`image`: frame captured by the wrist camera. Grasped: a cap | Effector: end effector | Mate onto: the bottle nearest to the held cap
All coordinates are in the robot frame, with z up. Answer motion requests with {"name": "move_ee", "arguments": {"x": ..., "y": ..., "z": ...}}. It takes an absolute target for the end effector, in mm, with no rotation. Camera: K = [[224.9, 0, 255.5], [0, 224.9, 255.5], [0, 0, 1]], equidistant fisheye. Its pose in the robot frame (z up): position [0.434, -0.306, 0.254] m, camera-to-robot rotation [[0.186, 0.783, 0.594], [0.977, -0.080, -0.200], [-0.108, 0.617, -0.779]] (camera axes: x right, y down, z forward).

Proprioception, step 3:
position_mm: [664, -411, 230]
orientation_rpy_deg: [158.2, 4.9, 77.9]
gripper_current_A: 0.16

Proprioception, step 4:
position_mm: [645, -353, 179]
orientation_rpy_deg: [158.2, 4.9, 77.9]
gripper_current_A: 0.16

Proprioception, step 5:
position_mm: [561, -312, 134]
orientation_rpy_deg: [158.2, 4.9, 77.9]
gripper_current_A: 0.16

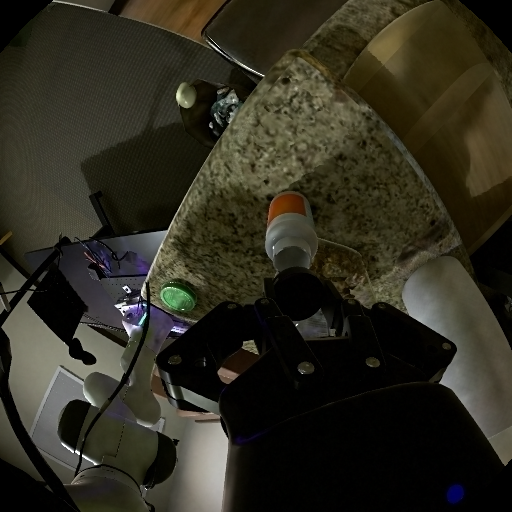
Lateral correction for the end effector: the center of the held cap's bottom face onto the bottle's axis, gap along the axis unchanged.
{"name": "move_ee", "arguments": {"x": 558, "y": -314, "z": 134}}

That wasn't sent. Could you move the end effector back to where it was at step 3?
{"name": "move_ee", "arguments": {"x": 664, "y": -411, "z": 230}}

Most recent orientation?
[158.2, 4.9, 77.9]
